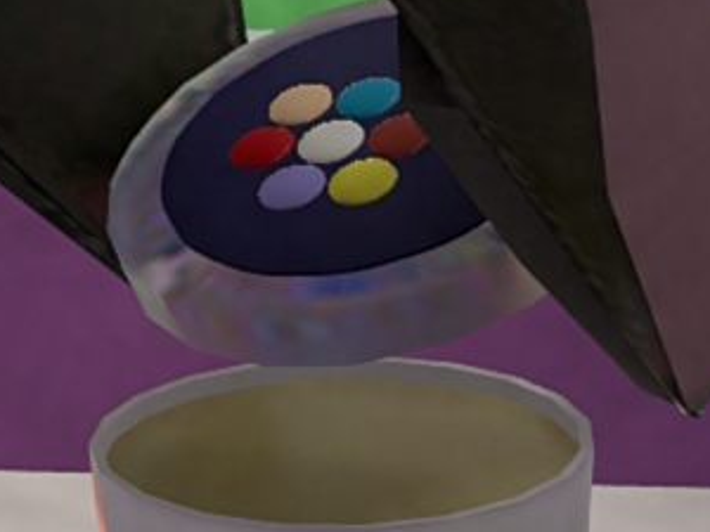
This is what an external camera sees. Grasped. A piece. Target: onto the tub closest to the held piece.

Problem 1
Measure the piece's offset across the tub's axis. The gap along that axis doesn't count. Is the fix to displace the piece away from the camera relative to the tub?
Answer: No
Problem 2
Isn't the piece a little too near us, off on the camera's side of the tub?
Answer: No
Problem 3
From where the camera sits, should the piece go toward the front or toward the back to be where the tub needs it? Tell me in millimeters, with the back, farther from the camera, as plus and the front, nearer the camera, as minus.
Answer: -7.5 mm
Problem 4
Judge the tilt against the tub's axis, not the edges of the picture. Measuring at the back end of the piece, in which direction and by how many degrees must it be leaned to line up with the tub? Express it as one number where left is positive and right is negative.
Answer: -14°
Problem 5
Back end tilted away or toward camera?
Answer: toward
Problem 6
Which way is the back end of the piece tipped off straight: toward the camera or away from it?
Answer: The back end is tipped toward the camera.
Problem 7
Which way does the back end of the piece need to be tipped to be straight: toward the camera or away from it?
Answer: The back end needs to be tipped away from the camera.
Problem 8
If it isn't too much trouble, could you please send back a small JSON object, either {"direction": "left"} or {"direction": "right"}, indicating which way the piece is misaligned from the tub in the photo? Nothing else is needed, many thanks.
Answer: {"direction": "right"}
